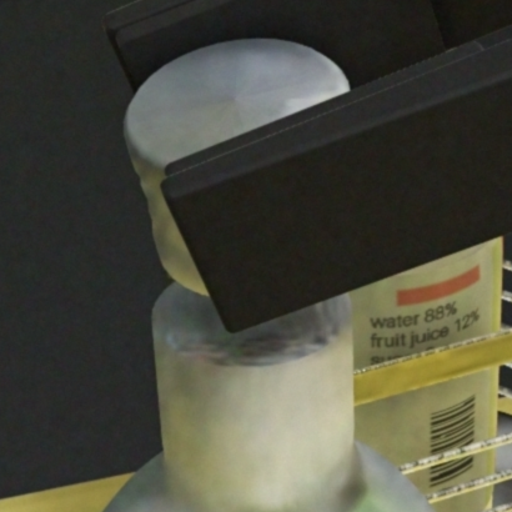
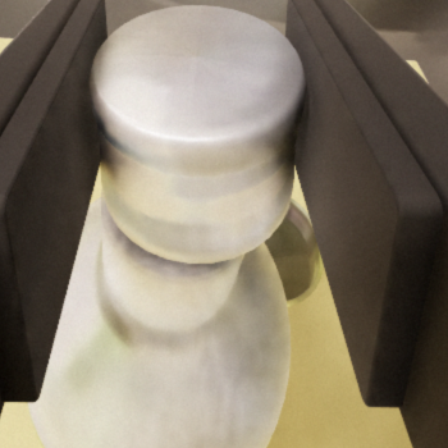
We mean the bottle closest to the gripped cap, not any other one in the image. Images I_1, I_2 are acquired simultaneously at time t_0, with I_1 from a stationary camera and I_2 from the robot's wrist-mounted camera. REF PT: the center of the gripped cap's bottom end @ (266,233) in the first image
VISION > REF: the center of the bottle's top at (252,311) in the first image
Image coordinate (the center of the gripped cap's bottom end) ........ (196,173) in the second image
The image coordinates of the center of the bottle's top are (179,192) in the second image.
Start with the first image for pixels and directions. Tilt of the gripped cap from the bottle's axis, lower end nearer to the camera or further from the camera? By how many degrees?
8 degrees further
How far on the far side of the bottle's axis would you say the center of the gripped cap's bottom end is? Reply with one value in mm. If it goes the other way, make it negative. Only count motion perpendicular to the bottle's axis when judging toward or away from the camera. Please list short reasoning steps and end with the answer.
The first image: lower end at (266,233), bottle at (252,311)
The second image: lower end at (196,173), bottle at (179,192)
Let g be the gap along the axis, d the offset away from the first image's camera, and s the offset to the right in the first image
s ≈ 2.4 mm
In the first image it looks 10.4 mm out along the axis: 0.83 g + 0.56 d = 10.4
In the second image it looks 2.1 mm across the axis (right is positive): 1.0 d - 0.07 s = 2.1
Solving: g = 11.0 mm, d = 2.3 mm
So: 2.3
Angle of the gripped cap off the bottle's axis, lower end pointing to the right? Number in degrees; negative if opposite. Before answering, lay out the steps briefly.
Lower end at (266,233)
20 mm back along its center line: (238,114)
If it were straight, that would be at (260,100)
The difference has a component of 22.8 px to the left
At about 7.91 px/mm, that's 22.8 / 7.91 = 2.9 mm
Its top leans asin(2.9 / 20) = 8° that way, so its lower end points to the right
So: 8
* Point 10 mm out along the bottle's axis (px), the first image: (249,249)
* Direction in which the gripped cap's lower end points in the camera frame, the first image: [0.08, 0.75, 0.65]
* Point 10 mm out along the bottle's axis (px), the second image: (185,159)
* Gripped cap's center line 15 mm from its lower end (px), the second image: (196,99)
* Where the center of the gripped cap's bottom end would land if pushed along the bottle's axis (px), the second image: (189,209)
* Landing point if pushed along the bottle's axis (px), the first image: (269,301)
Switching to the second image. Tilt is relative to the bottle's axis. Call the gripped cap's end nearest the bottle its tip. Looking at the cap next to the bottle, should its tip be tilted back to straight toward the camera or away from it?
Its tip should be tilted back away from the camera.
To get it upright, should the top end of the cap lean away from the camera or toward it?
toward
